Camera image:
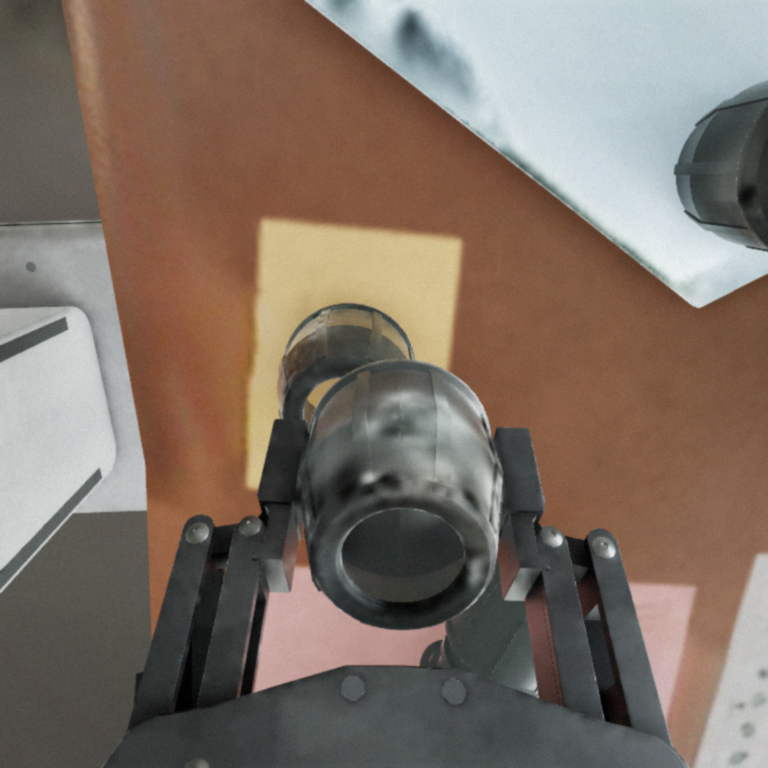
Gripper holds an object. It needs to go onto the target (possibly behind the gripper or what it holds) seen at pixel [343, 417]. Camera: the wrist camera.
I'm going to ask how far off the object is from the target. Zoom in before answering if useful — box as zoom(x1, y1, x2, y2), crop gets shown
zoom(230, 230, 670, 670)
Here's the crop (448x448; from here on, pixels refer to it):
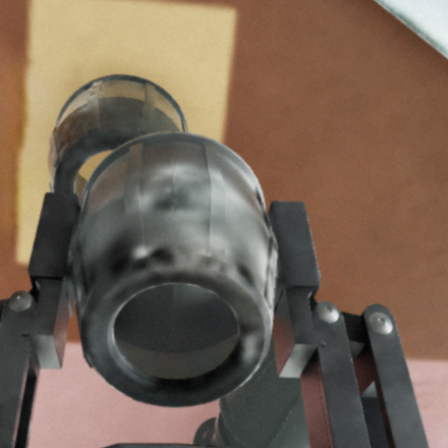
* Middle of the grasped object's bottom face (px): (172, 216)
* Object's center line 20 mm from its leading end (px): (173, 260)
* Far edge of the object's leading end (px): (170, 293)
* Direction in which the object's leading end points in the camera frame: [0.01, -0.38, 0.92]
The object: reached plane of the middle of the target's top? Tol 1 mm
No
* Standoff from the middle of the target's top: 0.0133 m
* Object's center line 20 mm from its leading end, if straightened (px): (176, 256)
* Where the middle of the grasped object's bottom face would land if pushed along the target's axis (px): (170, 195)
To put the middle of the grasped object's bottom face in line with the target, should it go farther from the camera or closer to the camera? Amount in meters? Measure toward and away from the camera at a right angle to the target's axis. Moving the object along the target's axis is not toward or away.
0.0013 m closer
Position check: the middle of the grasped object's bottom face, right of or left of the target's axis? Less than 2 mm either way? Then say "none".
Right
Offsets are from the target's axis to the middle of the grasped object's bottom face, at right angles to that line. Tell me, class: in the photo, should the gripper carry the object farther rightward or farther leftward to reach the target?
It should carry it farther leftward.
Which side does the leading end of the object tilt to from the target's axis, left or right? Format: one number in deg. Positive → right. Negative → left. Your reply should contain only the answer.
2
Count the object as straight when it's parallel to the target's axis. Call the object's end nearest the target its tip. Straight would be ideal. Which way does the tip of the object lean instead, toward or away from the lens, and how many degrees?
Toward the lens, 3°
